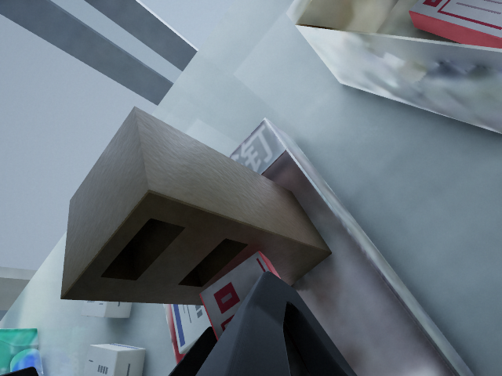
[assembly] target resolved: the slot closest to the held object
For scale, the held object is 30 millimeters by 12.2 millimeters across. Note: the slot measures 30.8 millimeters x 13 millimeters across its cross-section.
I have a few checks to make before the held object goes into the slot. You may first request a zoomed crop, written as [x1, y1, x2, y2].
[130, 170, 330, 370]
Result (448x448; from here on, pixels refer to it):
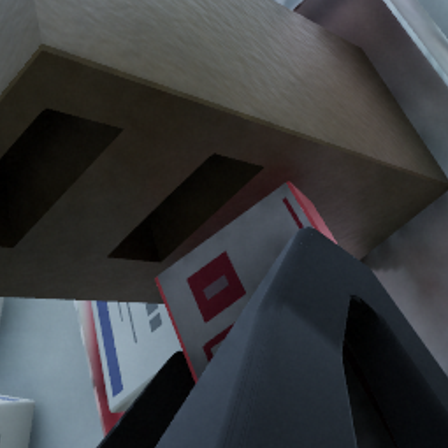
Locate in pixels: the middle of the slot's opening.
(184,212)
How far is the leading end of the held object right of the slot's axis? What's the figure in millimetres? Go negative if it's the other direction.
7
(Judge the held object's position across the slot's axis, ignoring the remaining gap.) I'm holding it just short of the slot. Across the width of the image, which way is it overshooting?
To the right.
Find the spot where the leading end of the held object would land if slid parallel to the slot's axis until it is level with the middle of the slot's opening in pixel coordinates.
(228,218)
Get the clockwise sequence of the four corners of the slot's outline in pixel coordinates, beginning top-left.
(105,257), (212,152), (264,167), (160,262)
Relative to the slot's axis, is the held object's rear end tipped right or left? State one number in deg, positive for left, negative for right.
-6
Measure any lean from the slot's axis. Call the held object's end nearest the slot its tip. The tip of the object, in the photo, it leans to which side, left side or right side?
left
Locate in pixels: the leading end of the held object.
(235,237)
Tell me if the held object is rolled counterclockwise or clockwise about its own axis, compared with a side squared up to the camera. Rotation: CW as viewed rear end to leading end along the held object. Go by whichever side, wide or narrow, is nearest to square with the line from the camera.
Counterclockwise
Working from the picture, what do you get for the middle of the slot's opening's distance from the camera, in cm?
11.9 cm
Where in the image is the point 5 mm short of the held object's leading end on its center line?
(246,260)
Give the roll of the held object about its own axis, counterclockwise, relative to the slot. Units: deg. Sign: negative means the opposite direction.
-20
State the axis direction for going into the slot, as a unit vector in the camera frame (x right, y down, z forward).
[-0.35, -0.67, 0.65]
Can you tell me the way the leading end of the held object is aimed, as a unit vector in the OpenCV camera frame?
[-0.45, -0.63, 0.63]
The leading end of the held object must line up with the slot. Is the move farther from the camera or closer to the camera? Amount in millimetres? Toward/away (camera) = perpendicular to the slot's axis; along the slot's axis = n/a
Closer, 8 mm
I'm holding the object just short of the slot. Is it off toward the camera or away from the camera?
It's off away from the camera.
